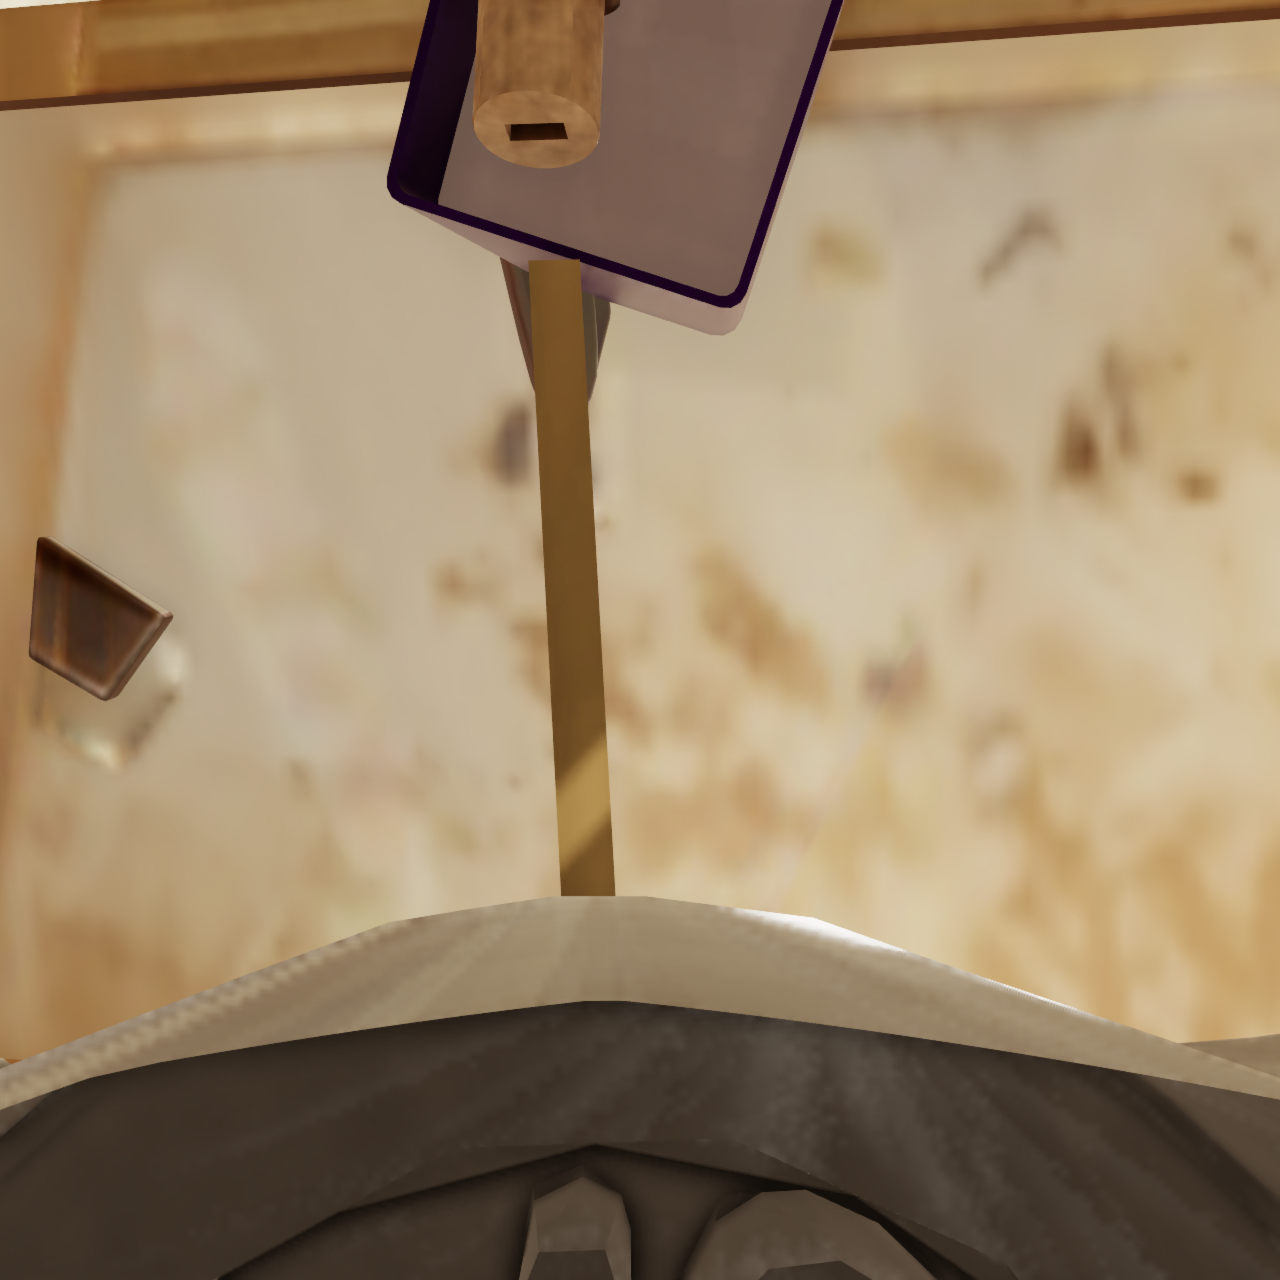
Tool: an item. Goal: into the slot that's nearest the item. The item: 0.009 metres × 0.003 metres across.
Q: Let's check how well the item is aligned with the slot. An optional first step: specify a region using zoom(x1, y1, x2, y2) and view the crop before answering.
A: zoom(330, 60, 780, 510)
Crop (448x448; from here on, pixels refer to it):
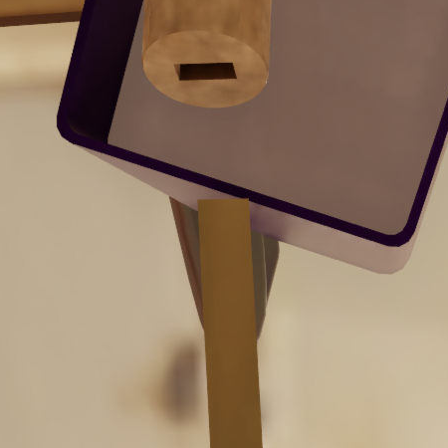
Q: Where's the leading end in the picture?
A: (223, 203)
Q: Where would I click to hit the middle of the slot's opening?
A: (205, 71)
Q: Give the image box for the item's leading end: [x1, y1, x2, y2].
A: [197, 198, 248, 207]
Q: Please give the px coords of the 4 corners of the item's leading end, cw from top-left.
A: (197, 199), (248, 198), (248, 206), (198, 207)
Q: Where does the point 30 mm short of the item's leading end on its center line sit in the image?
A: (232, 368)
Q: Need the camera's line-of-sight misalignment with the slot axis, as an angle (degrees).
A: 57 degrees
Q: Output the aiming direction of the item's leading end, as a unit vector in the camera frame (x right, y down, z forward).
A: [-0.06, -0.99, 0.08]
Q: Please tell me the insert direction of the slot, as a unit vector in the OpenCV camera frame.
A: [0.03, -0.99, 0.10]
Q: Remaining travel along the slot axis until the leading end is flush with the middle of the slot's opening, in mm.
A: 26 mm
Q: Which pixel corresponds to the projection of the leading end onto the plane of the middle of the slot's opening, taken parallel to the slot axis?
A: (228, 65)
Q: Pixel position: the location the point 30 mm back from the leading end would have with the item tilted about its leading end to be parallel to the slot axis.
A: (216, 367)
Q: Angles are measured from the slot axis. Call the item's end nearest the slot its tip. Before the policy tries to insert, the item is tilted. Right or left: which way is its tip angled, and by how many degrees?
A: Left, 5 degrees
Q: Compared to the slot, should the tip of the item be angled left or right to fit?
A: Right.
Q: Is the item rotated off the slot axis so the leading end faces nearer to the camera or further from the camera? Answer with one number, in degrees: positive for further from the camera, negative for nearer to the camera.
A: -1
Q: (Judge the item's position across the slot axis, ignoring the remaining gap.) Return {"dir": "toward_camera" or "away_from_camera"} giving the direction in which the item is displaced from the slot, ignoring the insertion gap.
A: {"dir": "toward_camera"}
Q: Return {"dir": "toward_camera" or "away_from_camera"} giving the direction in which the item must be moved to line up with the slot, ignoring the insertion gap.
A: {"dir": "away_from_camera"}
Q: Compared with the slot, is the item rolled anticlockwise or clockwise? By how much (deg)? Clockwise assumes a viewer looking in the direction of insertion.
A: clockwise, 10 degrees
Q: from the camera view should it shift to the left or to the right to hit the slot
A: to the left
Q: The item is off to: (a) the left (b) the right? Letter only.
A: b
